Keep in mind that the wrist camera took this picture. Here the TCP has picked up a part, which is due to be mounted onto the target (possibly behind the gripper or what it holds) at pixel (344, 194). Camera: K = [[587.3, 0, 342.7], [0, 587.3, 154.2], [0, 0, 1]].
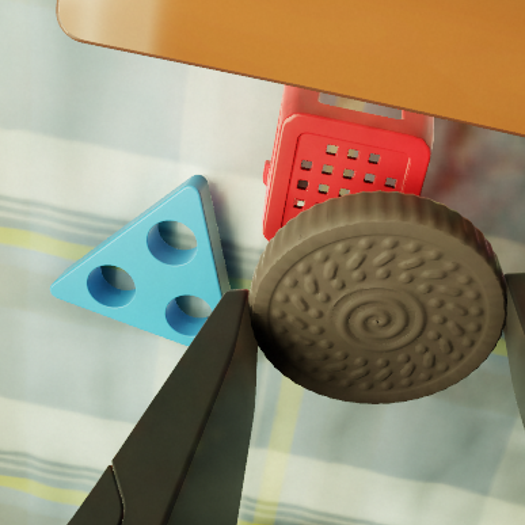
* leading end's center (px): (376, 289)
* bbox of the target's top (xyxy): [257, 106, 438, 274]
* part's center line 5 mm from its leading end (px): (376, 308)
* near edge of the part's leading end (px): (379, 185)
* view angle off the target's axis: 23°
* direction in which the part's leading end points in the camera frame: [0.02, -0.50, 0.87]
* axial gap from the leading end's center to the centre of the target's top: 6.5 mm
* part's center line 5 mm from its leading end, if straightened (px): (376, 304)
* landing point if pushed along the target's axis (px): (375, 271)
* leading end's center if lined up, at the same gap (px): (343, 208)
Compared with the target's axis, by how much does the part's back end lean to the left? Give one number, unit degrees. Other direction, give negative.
-1
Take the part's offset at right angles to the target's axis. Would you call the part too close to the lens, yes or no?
No
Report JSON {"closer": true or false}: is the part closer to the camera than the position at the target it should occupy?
{"closer": false}
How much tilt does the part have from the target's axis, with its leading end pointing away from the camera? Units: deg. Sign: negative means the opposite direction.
-11
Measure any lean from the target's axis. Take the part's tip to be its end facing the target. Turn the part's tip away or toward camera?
away
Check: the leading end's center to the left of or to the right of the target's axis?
right
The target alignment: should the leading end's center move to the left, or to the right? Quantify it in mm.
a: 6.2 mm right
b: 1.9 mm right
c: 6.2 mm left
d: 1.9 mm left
c
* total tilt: 11°
